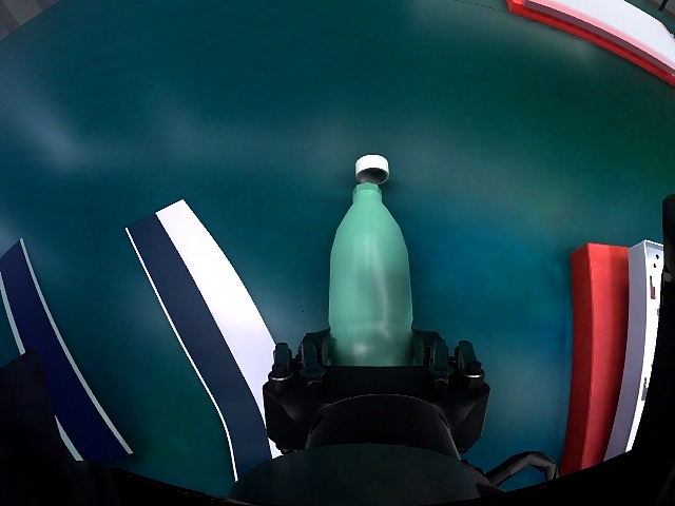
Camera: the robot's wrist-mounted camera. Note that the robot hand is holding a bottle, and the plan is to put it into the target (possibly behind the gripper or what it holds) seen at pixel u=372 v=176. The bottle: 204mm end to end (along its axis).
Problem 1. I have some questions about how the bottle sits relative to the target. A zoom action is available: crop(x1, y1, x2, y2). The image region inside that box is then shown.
crop(280, 120, 450, 290)
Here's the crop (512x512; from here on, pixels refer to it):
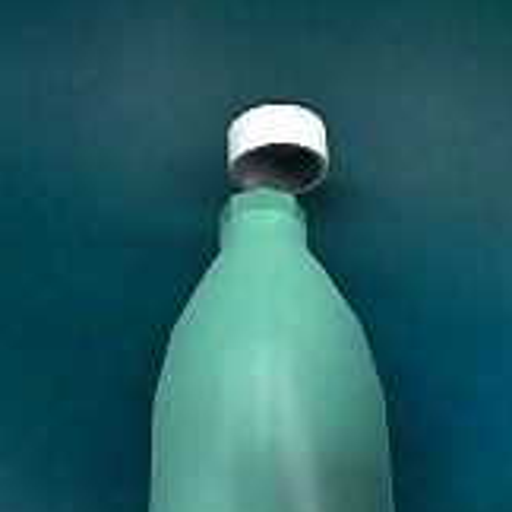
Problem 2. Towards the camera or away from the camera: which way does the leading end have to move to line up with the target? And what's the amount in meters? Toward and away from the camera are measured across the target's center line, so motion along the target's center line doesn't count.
Away, 0.0049 m
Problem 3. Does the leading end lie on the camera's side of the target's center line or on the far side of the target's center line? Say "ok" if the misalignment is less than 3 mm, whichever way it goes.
Camera's side
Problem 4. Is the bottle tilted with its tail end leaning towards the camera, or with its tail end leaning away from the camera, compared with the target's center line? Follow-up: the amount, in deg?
Towards, 8.7°
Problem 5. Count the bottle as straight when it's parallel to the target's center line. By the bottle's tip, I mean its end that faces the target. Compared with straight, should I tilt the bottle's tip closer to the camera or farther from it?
Closer to the camera.
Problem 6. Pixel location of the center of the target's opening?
[279, 170]
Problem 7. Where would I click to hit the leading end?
[262, 215]
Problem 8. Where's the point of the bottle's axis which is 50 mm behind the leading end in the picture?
[267, 362]
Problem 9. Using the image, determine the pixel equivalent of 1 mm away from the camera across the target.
1.8
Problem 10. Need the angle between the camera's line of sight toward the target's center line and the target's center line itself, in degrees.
57.2°
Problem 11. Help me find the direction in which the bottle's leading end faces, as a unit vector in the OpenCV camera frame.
[0.02, -0.88, 0.47]
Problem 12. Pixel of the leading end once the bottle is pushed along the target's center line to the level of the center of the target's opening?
[260, 162]
